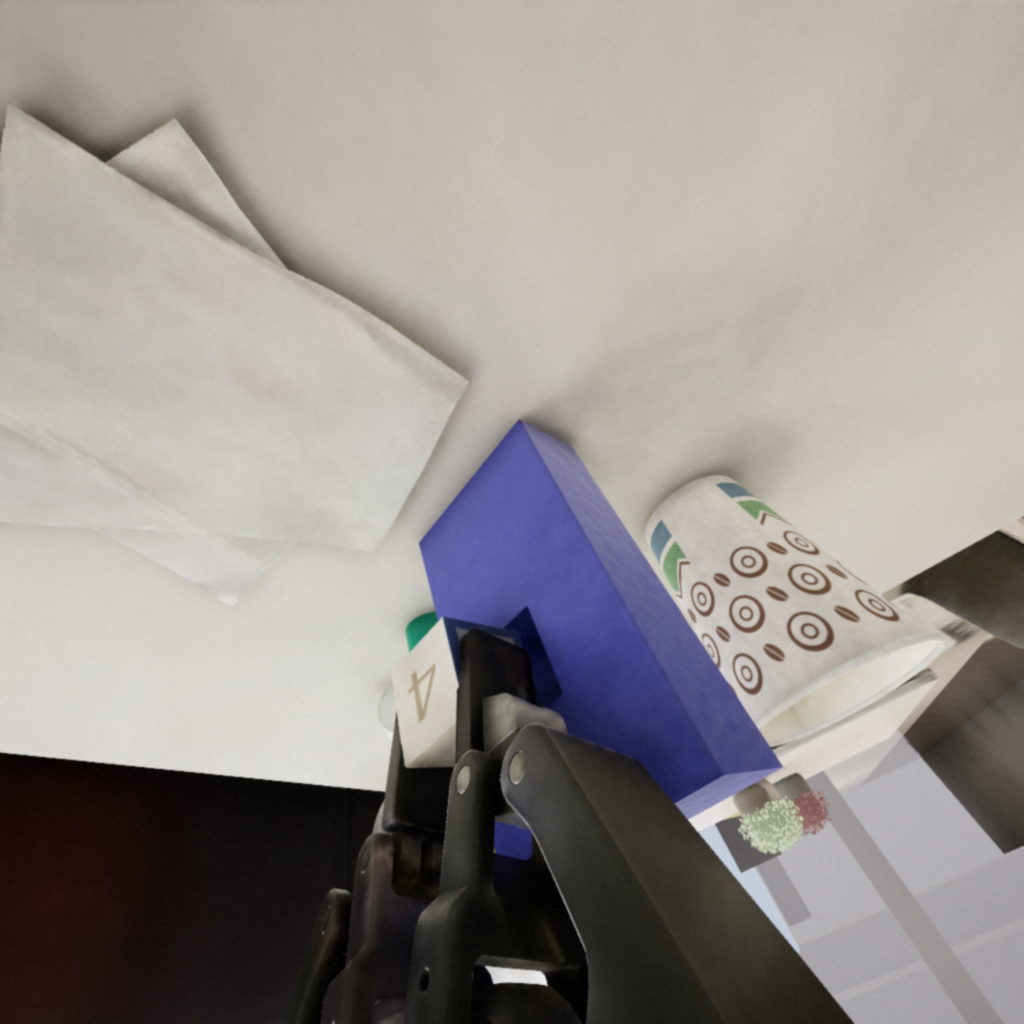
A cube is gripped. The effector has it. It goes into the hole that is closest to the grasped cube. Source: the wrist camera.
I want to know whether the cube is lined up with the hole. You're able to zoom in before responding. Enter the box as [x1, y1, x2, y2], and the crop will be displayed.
[290, 460, 650, 820]
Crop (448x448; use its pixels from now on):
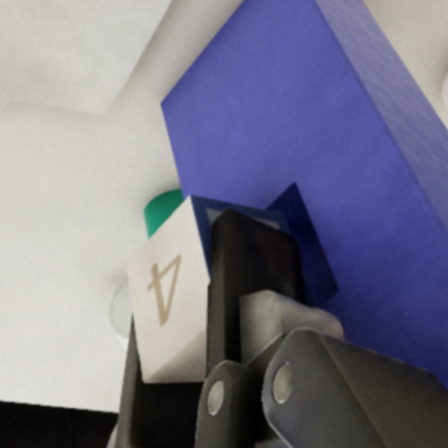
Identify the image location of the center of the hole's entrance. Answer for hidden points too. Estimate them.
[277, 266]
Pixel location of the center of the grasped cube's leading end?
[265, 295]
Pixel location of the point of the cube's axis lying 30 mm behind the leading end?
[166, 286]
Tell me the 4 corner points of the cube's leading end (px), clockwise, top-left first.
[219, 274], [283, 212], [322, 321], [246, 382]
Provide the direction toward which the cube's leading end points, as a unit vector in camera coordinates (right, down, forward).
[0.74, 0.30, 0.60]
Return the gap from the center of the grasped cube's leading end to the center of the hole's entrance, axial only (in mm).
1 mm
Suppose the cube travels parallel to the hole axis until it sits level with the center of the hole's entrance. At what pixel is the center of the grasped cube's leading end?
[268, 295]
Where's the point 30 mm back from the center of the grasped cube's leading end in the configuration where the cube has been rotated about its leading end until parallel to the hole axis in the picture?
[167, 289]
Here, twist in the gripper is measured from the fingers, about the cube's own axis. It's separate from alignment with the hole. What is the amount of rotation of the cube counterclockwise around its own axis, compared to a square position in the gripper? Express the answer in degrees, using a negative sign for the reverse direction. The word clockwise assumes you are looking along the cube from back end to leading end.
0
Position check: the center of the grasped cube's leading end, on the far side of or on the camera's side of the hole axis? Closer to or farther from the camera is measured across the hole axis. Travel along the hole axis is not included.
Far side
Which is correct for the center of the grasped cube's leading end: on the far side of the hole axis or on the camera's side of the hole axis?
Far side
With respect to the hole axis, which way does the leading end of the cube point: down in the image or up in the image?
Down
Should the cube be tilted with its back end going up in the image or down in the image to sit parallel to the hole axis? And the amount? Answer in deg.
Down, 2 deg
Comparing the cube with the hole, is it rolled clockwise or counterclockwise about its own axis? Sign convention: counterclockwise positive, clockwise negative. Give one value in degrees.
+1
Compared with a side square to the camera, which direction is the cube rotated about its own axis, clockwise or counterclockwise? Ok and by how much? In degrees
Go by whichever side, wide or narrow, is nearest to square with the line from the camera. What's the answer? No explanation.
Counterclockwise, 33 deg
